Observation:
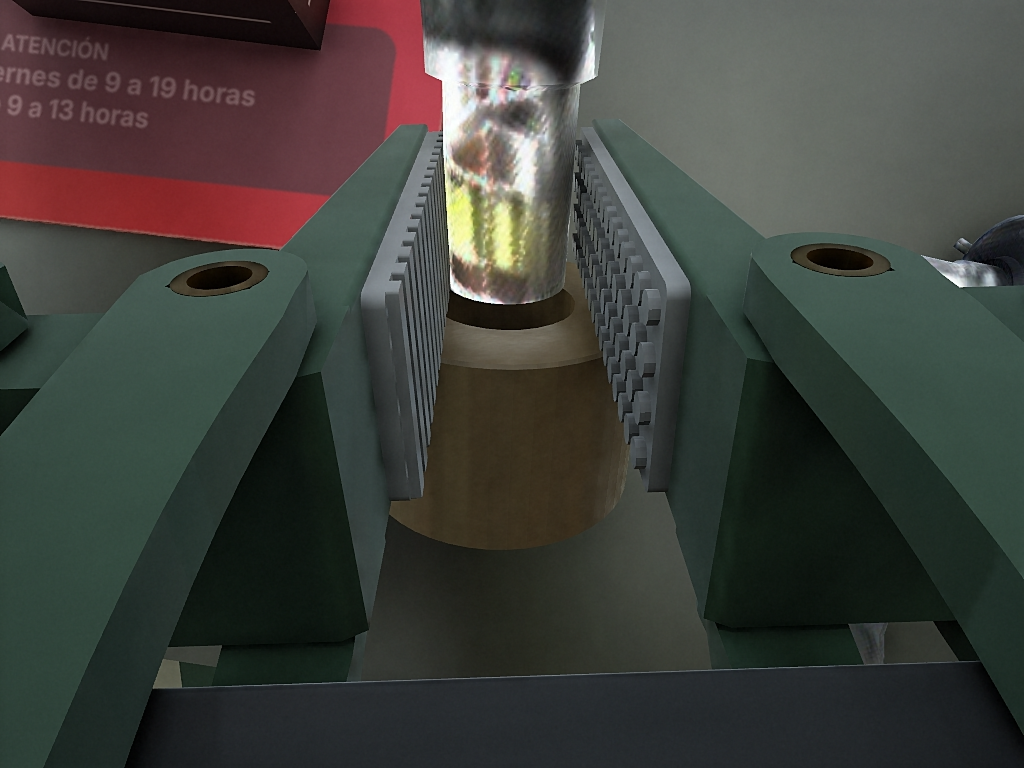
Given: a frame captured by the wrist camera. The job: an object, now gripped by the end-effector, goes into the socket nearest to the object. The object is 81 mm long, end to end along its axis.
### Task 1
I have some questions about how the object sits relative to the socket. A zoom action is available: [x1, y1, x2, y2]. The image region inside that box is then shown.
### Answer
[270, 20, 770, 520]
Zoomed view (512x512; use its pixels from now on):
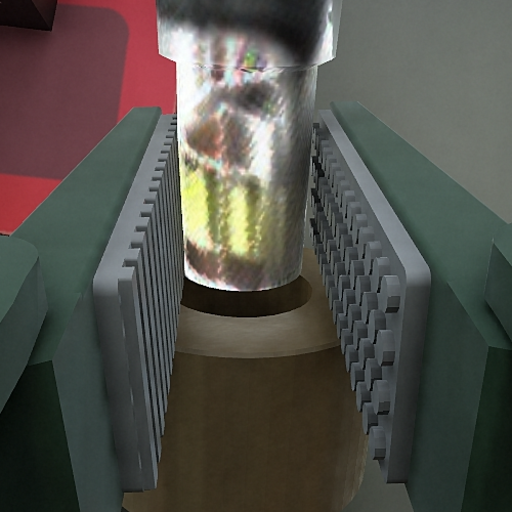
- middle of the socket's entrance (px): (238, 285)
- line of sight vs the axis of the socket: 68.0°
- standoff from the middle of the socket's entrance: 6.0 mm
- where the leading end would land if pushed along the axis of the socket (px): (239, 299)
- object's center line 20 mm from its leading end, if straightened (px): (245, 143)
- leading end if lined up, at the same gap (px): (239, 253)
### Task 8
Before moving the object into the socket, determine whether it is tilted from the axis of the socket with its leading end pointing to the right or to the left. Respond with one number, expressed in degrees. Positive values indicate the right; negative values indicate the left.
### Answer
+0.6
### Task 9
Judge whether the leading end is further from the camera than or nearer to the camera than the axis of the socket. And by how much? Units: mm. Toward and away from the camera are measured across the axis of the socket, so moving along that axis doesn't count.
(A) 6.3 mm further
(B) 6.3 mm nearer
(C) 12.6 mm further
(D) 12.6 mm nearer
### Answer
B
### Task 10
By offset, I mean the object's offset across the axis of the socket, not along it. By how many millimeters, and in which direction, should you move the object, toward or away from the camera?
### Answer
6.3 mm away from the camera
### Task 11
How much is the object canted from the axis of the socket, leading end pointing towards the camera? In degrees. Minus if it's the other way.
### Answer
-0.9
